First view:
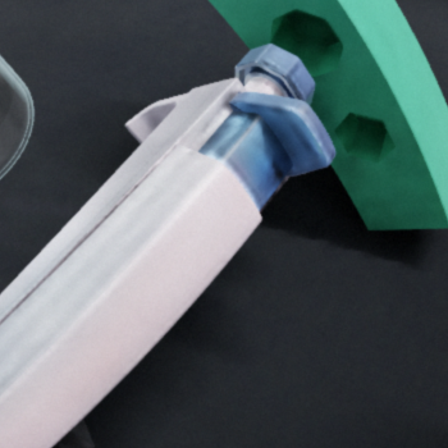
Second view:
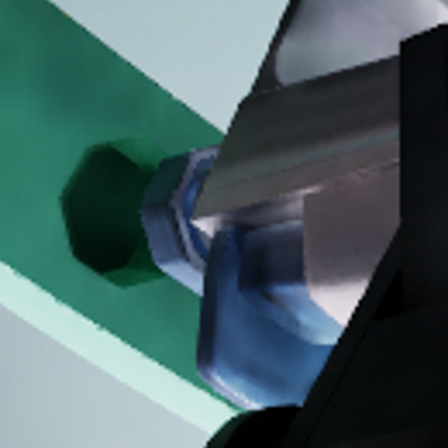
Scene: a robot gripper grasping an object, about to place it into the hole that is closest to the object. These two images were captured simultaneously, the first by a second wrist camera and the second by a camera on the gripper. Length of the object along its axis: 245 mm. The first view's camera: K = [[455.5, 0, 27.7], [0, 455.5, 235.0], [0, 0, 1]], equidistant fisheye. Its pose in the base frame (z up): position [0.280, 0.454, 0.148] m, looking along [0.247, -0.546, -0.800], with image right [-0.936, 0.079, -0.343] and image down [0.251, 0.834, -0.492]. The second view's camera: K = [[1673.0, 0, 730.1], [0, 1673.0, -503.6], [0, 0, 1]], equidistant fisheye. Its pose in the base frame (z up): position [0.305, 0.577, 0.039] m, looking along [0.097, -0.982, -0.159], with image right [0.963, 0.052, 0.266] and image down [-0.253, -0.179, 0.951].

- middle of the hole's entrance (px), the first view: x=305, y=44
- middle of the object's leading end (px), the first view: x=282, y=75
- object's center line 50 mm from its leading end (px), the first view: x=147, y=236
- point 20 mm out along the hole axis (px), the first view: x=283, y=92
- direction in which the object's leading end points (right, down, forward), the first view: [0.69, -0.73, 0.03]
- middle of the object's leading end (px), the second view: x=199, y=221
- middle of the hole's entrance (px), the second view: x=130, y=211
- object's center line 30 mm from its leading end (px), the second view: x=360, y=191
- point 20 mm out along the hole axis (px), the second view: x=202, y=218
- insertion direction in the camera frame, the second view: [-0.71, 0.30, 0.64]
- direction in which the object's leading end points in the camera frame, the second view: [-0.79, 0.40, 0.46]
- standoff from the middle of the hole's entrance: 15.6 mm
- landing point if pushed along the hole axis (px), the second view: x=144, y=216
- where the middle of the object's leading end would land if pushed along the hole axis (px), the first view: x=299, y=39
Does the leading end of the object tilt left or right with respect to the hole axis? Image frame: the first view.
right
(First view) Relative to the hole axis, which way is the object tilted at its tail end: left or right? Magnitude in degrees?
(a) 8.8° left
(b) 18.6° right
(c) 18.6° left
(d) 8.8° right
a
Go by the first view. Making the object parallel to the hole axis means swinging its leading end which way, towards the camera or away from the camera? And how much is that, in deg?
away, 8.3°
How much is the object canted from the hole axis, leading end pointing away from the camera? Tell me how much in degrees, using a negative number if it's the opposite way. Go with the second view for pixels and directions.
-8.0
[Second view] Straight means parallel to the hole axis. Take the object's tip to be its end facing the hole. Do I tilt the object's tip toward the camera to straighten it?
No.
